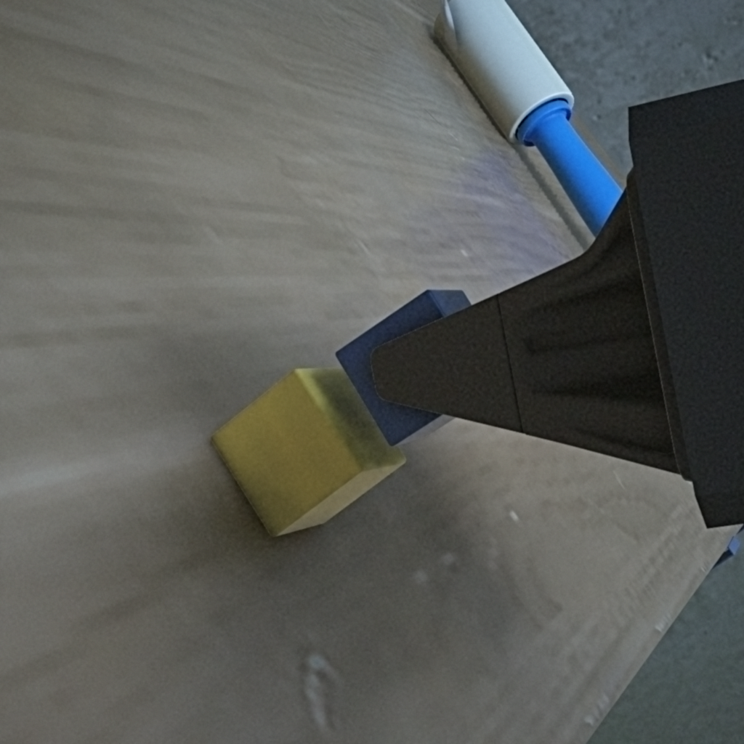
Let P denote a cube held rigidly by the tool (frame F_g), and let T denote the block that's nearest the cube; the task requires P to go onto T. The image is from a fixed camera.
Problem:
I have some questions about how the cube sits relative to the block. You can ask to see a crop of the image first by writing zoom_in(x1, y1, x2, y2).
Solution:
zoom_in(260, 300, 480, 520)
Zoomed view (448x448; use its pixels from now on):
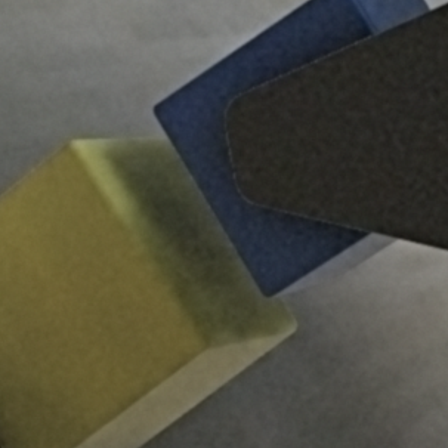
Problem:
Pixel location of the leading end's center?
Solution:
(246, 196)
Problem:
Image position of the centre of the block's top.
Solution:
(191, 234)
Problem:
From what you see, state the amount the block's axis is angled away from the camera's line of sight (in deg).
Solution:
69°
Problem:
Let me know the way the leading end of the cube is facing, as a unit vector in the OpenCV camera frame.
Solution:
[-0.79, 0.53, 0.32]
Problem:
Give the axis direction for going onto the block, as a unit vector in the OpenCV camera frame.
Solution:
[-0.74, 0.58, 0.32]
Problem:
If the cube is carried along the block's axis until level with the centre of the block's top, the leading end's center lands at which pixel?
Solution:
(195, 235)
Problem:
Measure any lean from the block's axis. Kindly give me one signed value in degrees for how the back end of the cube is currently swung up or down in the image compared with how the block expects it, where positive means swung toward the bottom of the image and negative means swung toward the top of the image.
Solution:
+4°
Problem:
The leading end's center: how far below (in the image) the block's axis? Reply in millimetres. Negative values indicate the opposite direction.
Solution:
0
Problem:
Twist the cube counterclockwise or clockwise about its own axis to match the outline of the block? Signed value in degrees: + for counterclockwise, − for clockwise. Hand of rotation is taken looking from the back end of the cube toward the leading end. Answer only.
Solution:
-3
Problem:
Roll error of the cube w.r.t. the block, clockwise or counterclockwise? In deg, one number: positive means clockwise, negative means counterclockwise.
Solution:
-3
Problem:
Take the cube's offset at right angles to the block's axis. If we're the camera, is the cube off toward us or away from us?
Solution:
away from us
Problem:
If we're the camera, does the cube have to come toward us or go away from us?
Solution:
toward us
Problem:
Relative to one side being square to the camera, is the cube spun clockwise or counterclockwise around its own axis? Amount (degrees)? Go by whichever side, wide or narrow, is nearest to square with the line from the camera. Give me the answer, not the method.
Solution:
Clockwise, 7°
